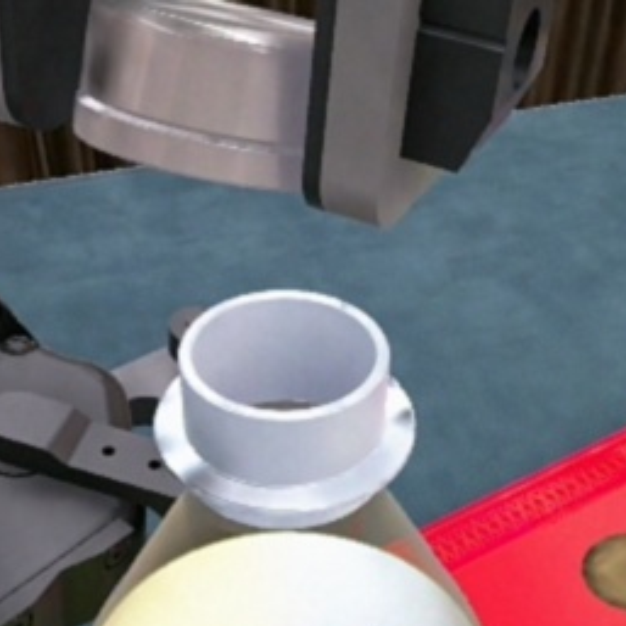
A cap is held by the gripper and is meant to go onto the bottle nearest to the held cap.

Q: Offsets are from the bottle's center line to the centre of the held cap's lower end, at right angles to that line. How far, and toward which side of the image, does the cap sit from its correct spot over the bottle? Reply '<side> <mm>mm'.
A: left 6mm
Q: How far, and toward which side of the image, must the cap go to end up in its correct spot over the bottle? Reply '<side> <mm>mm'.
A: right 6mm
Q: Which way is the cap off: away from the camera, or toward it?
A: toward
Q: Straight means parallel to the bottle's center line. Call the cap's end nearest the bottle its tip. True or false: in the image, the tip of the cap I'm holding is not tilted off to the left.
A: False
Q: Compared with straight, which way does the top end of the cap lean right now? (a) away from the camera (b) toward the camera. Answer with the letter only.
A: a
